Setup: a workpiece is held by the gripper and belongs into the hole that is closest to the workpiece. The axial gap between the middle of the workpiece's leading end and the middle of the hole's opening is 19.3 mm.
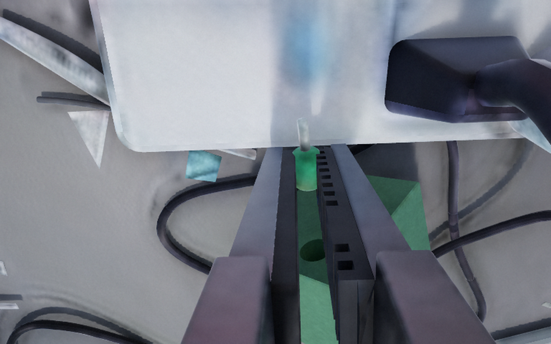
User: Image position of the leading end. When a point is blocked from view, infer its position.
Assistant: (309, 184)
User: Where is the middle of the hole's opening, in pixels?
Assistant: (315, 249)
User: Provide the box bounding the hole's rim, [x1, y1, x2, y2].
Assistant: [299, 239, 331, 261]
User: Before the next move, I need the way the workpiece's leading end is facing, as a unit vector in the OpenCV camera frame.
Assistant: [0.13, 0.88, 0.45]
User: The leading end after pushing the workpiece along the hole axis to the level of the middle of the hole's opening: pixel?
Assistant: (328, 246)
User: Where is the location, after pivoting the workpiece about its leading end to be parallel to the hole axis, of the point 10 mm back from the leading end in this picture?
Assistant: (297, 148)
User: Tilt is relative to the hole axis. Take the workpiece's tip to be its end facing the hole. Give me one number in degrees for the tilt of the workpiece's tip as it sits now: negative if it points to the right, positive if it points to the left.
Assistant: +10°
